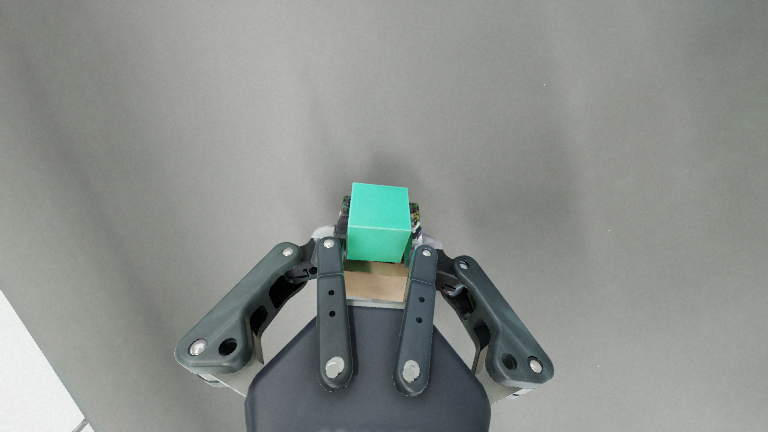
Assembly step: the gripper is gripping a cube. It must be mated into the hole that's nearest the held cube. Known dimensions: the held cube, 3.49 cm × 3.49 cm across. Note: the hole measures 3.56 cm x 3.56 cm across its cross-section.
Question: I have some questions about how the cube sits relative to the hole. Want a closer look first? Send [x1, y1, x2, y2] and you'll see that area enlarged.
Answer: [320, 170, 430, 280]
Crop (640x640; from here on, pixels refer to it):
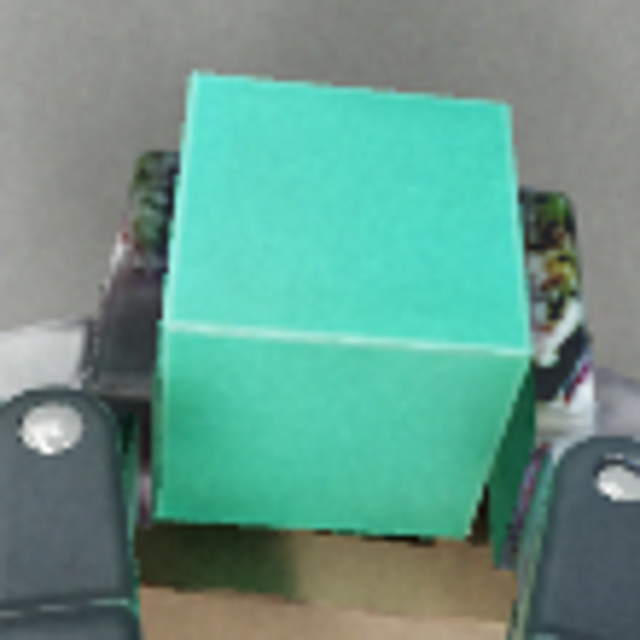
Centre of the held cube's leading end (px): x=316, y=402
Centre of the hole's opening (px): x=313, y=412
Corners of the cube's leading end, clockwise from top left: x=181, y=277, x=454, y=300, x=466, y=541, x=154, y=520
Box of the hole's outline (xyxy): [144, 293, 457, 549]
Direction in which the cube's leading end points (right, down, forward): [-0.13, 0.64, 0.75]
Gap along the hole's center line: 4 mm
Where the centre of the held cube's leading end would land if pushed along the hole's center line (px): x=312, y=425
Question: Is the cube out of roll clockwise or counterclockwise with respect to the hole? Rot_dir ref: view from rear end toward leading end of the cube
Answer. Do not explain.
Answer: Counterclockwise
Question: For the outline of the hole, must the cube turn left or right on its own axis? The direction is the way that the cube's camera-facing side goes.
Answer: Left
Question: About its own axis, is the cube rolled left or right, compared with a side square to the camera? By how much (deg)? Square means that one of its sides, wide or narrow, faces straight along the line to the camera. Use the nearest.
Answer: Right, 7°
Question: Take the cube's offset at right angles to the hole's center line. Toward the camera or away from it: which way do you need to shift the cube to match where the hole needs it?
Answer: Away
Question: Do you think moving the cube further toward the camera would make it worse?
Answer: Yes
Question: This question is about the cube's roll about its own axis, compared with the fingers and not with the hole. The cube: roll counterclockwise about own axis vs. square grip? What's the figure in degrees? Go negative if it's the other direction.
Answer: 2
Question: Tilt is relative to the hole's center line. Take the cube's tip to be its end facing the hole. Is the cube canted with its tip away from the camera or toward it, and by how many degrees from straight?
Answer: Tip away from the camera, 7°
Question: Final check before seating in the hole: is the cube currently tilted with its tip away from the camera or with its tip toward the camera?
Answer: It is tilted with its tip 7° away from the camera.
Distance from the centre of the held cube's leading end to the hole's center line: 2 mm
